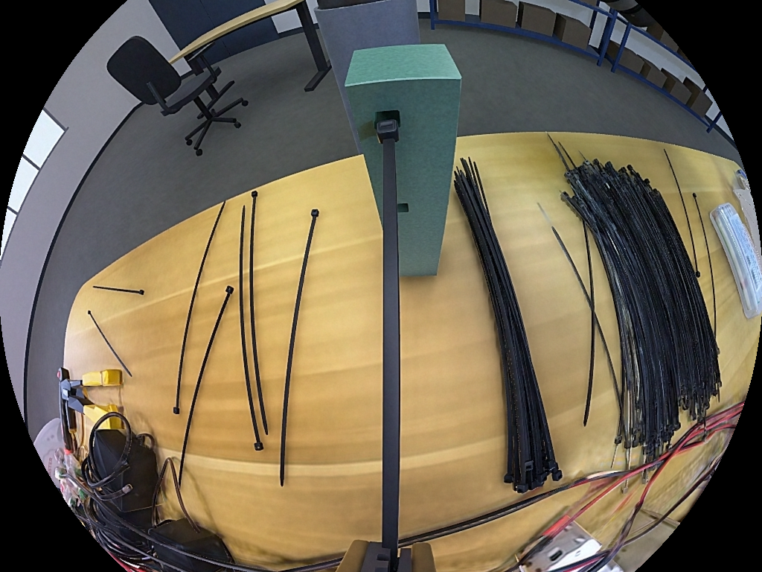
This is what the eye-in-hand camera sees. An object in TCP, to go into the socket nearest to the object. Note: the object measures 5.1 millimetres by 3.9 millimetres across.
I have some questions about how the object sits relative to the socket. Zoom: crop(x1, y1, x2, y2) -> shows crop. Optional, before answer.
crop(330, 100, 430, 200)
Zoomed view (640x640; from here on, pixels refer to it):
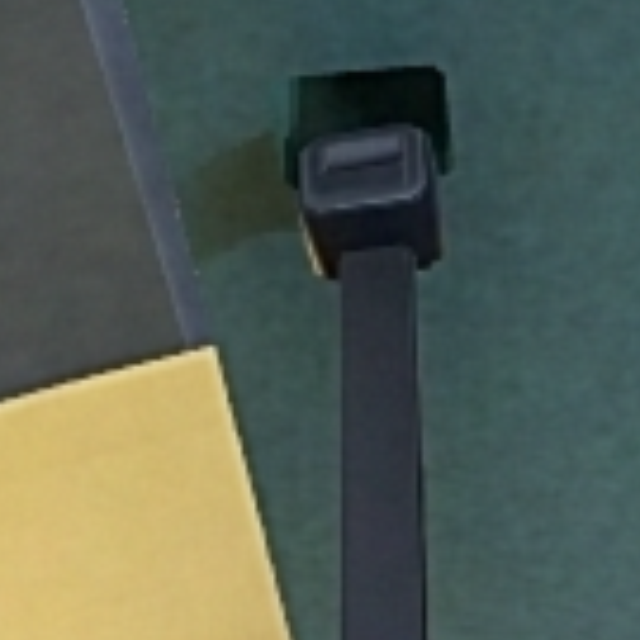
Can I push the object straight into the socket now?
Not yet. Turn the object 5° clockwise, as seen from its back end. Then push it straight in.
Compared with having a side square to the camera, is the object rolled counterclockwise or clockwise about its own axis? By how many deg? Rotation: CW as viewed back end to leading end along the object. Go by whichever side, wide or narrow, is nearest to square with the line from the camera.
Counterclockwise, 11°
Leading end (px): (371, 162)
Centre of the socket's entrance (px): (362, 128)
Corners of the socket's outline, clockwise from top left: (263, 80), (443, 64), (455, 175), (286, 190)
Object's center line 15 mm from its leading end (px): (377, 418)
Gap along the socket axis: 2.5 mm
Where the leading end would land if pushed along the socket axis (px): (371, 128)
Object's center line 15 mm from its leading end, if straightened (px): (372, 414)
